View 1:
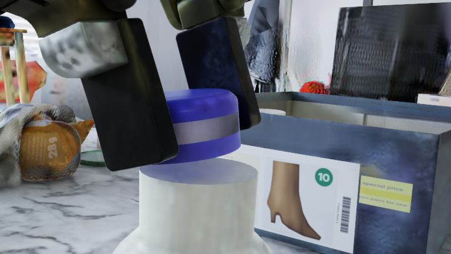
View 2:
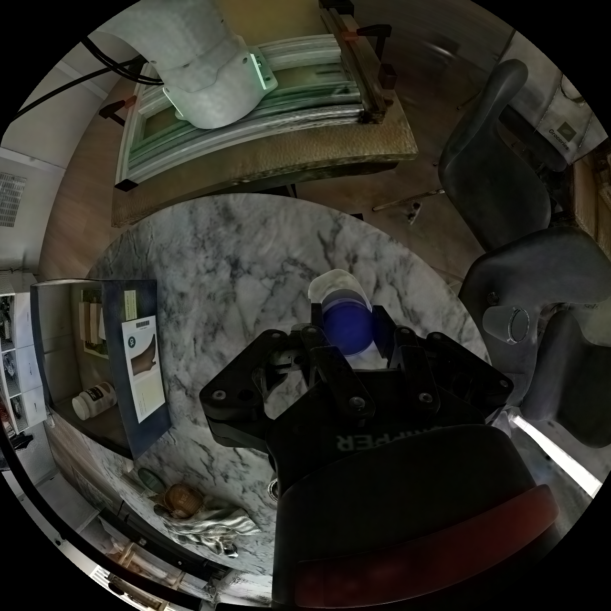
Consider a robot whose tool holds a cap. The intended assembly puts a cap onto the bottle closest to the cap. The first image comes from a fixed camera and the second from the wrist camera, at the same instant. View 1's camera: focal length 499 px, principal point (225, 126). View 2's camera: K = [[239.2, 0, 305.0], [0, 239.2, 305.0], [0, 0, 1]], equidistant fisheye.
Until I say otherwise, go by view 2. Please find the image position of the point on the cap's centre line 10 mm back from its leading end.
(346, 328)

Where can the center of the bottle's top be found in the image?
(343, 312)

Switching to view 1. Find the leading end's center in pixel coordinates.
(178, 150)

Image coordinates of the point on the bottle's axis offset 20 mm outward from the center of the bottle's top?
(202, 103)

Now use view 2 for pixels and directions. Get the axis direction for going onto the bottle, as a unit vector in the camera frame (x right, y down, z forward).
[0.09, -0.09, 0.99]

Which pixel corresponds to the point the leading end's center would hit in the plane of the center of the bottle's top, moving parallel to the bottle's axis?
(344, 323)

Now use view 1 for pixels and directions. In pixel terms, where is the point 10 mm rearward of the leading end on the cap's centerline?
(175, 118)

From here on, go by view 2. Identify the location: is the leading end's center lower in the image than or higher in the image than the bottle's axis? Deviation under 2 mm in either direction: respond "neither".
Lower

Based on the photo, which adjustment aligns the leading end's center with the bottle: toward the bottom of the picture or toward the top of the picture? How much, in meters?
0.008 m up

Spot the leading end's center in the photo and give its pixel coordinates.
(344, 324)

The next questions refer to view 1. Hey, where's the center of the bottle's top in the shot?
(199, 168)

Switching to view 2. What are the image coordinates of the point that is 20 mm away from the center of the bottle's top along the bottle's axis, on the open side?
(346, 316)

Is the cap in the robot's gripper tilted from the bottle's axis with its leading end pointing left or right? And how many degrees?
5 degrees left

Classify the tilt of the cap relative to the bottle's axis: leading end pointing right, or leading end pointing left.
Left

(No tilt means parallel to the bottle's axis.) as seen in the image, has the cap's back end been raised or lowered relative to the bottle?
it's been lowered.

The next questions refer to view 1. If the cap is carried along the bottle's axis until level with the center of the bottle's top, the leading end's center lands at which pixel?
(178, 164)

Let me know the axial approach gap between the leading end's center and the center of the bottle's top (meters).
0.004
